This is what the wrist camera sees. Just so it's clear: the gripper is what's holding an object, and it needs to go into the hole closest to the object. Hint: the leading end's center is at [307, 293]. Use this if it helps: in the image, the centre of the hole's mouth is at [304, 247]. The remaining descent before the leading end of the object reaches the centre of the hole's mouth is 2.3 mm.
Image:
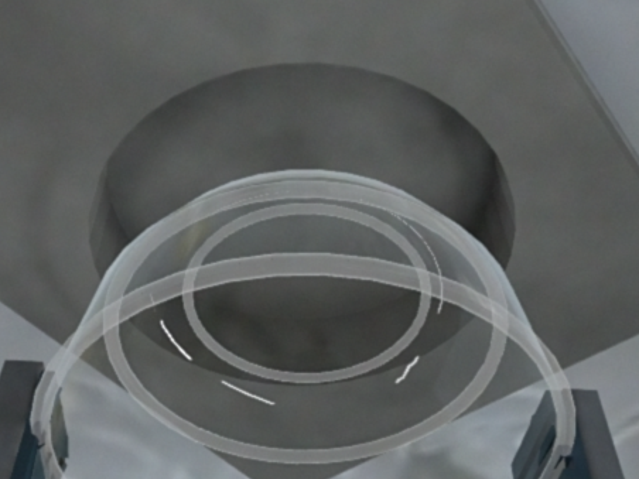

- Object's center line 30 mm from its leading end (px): [306, 428]
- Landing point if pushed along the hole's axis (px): [307, 285]
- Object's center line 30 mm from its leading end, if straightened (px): [310, 427]
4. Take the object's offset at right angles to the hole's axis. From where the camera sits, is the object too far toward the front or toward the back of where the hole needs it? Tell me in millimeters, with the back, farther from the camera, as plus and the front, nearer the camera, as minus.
+9.4 mm
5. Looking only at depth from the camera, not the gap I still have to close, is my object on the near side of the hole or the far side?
It's on the far side.
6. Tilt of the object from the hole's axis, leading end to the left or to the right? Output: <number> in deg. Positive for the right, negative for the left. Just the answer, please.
1
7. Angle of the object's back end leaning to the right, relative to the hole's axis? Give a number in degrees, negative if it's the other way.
-1
